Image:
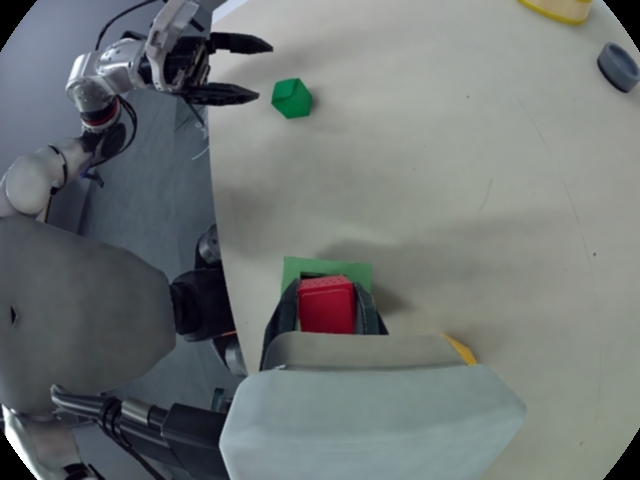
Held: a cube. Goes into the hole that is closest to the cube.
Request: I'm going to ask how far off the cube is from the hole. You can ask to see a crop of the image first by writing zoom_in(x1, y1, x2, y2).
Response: zoom_in(280, 240, 380, 340)
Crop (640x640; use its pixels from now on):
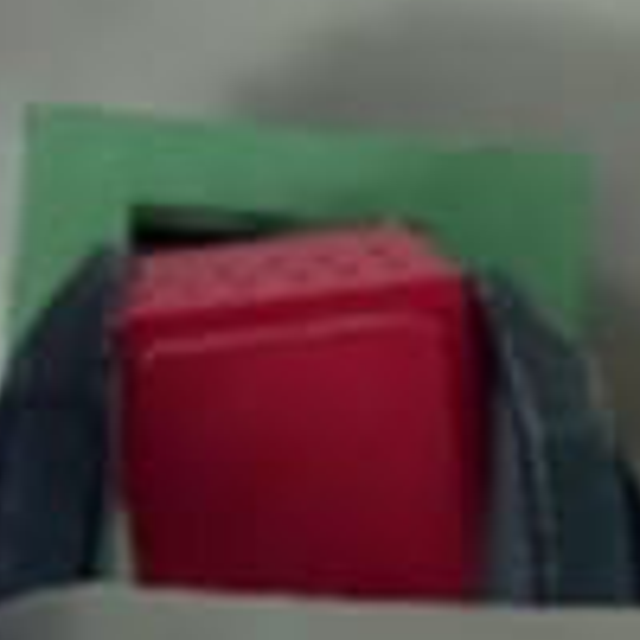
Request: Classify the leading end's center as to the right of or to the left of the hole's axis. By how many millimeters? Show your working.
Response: Leading end at (279, 381), hole at (271, 364)
Gap along the axis ≈ 4.7 mm
Pushed straight in, it lands at (275, 381)
Its miss has a component of 3.7 px right
Scale that way ≈ 8.77 px/mm
Offset = 3.7 / 8.77 = 0.4 mm
Final answer: right, 0.4 mm
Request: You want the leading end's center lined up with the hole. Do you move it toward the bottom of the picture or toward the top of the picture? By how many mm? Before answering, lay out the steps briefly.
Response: Leading end at (279, 381), hole at (271, 364)
Gap along the axis ≈ 4.7 mm
Pushed straight in, it lands at (275, 381)
Its miss has a component of 17.4 px toward the bottom of the picture
Scale that way ≈ 8.75 px/mm
Offset = 17.4 / 8.75 = 2.0 mm
Final answer: up, 2.0 mm
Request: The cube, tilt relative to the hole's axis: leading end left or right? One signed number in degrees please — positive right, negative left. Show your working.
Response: Leading end at (279, 381)
30 mm back along its center line: (296, 450)
If it were straight, that would be at (317, 381)
The difference has a component of 20.8 px left
At about 10.73 px/mm, that's 20.8 / 10.73 = 1.9 mm
Its back end leans asin(1.9 / 30) = 4° that way, so its leading end points right
Final answer: 4
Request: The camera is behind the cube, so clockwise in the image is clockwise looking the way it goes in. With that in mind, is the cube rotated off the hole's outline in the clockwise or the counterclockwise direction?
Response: It's rotated off in the counterclockwise direction.
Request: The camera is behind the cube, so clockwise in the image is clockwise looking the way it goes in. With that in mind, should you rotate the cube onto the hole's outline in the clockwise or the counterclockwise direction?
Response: Rotate it in the clockwise direction.
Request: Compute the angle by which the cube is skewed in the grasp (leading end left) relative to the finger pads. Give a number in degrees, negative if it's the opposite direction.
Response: 0
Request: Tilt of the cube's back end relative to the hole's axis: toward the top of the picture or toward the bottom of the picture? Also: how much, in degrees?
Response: down, 12 deg
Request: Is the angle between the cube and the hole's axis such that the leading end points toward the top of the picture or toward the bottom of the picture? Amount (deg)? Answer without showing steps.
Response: up, 12 deg
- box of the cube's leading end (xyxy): [118, 223, 436, 533]
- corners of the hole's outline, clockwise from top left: (131, 200), (430, 225), (411, 523), (106, 504)
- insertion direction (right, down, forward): [-0.10, 0.23, 0.97]
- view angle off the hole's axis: 6 deg
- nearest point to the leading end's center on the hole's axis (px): (276, 363)
